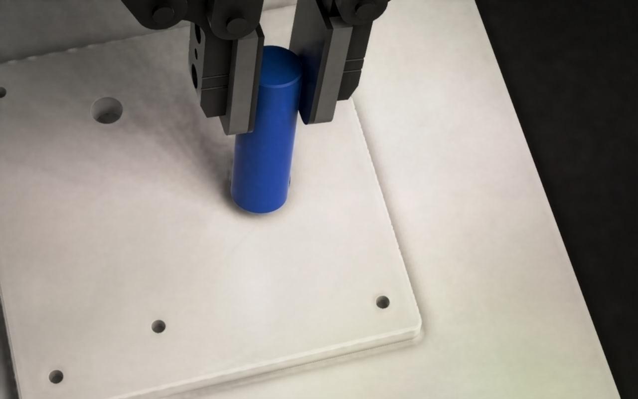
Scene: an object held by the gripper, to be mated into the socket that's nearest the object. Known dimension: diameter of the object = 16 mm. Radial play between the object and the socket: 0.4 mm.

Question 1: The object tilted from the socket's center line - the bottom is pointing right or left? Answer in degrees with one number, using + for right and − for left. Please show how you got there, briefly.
Bottom at (259, 193)
30 mm back along its center line: (267, 117)
If it were straight, that would be at (259, 141)
The difference has a component of 7.9 px right
At about 3.77 px/mm, that's 7.9 / 3.77 = 2.1 mm
Its rear end leans asin(2.1 / 30) = 4° that way, so its bottom points left
=> -4
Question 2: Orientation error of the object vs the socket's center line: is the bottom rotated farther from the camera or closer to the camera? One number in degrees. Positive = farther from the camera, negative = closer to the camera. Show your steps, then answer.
Bottom at (259, 193)
30 mm back along its center line: (267, 117)
If it were straight, that would be at (259, 141)
The difference has a component of 26.1 px farther from the camera
At about 3.28 px/mm, that's 26.1 / 3.28 = 8.0 mm
Its rear end leans asin(8.0 / 30) = 15° that way, so its bottom points closer to the camera
=> -15
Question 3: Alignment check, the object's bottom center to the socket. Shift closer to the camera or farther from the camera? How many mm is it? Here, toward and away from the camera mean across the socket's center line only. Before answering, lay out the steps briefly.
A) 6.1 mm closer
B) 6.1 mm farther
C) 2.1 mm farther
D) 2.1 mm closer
Bottom at (259, 193), socket at (259, 178)
Gap along the axis ≈ 2.5 mm
Pushed straight in, it lands at (259, 197)
Its miss has a component of 19.1 px closer to the camera
Scale that way ≈ 3.13 px/mm
Offset = 19.1 / 3.13 = 6.1 mm
=> B
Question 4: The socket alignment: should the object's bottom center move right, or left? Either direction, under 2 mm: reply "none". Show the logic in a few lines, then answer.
Bottom at (259, 193), socket at (259, 178)
Gap along the axis ≈ 2.5 mm
Pushed straight in, it lands at (259, 197)
Its miss has a component of 0.6 px left
Scale that way ≈ 3.53 px/mm
Offset = 0.6 / 3.53 = 0.2 mm
=> none
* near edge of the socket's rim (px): (259, 205)
